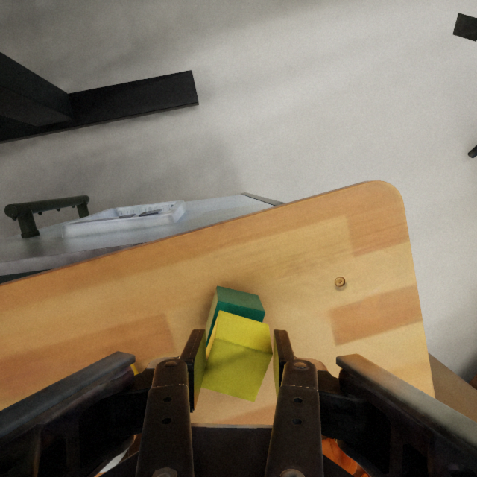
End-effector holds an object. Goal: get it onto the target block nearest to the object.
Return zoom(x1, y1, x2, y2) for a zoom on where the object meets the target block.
zoom(180, 280, 290, 390)
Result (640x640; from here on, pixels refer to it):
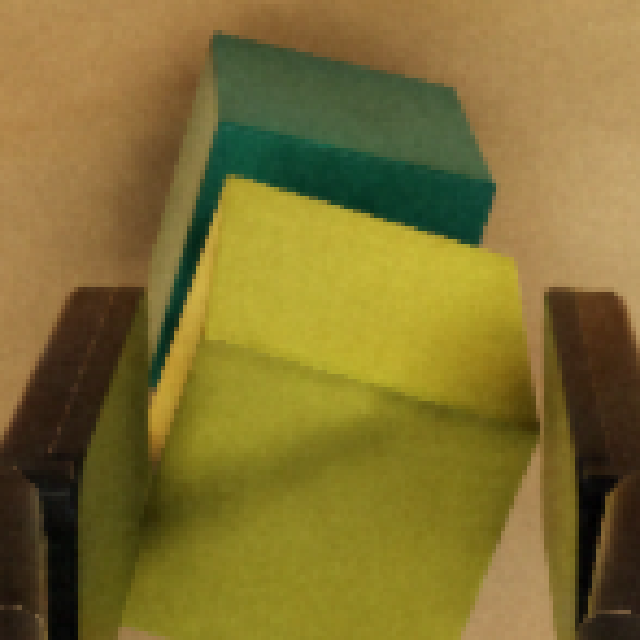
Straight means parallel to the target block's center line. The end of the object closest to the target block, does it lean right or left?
It leans right.
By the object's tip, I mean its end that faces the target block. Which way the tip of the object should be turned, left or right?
It should be turned to the left.
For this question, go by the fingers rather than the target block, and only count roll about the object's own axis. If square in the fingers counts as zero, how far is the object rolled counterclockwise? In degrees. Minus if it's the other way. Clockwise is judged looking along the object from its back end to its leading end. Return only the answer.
-18
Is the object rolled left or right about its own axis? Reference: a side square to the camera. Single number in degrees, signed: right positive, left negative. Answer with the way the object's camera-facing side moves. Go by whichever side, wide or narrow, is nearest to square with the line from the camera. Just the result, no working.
15
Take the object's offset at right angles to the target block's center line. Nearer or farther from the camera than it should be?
farther
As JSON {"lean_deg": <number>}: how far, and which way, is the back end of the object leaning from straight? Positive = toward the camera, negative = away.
{"lean_deg": -3}
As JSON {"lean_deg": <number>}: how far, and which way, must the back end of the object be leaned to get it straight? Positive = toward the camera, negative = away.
{"lean_deg": 3}
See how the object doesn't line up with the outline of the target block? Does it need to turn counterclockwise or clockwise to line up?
counterclockwise
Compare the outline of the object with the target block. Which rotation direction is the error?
Clockwise
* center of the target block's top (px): (322, 288)
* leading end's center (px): (328, 342)
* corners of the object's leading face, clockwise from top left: (228, 171), (517, 256), (424, 505), (144, 425)
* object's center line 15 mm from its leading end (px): (324, 432)
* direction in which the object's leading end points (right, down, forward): [0.02, -0.24, 0.97]
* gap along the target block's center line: 5 mm
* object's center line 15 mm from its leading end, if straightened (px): (342, 421)
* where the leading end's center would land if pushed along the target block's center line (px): (324, 317)
